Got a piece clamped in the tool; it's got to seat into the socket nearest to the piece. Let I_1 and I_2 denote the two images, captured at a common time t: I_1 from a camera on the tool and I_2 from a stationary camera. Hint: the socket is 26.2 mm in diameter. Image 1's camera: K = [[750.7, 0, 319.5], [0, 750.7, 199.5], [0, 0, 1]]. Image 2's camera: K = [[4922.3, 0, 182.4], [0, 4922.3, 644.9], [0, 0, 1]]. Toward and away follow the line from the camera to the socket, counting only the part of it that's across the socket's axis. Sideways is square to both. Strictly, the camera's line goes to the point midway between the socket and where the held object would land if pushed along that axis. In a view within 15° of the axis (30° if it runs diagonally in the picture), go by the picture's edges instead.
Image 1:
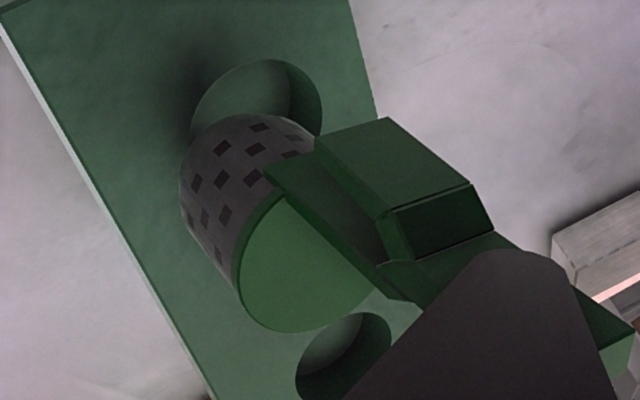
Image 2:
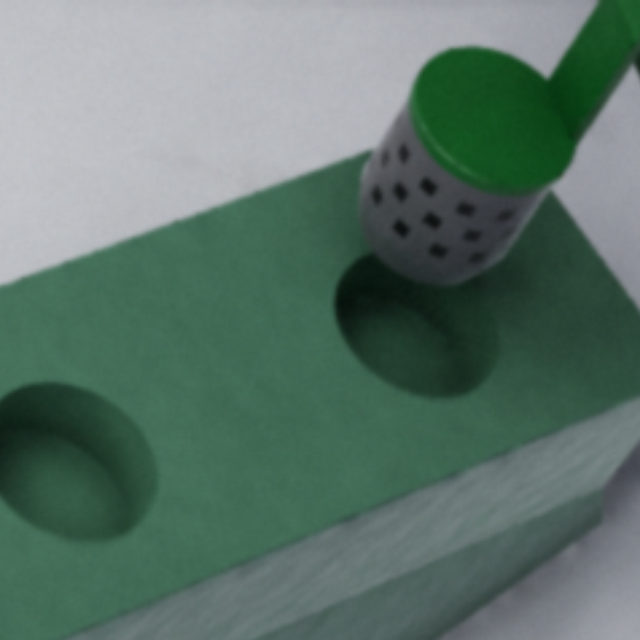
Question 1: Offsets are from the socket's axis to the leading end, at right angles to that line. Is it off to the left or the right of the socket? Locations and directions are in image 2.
left

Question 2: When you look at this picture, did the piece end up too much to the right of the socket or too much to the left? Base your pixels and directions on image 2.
left

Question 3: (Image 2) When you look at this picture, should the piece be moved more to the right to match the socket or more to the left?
right

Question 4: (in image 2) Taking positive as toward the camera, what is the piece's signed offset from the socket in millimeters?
-6 mm

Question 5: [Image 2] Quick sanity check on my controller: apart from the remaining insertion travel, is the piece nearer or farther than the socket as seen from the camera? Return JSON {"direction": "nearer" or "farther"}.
{"direction": "farther"}
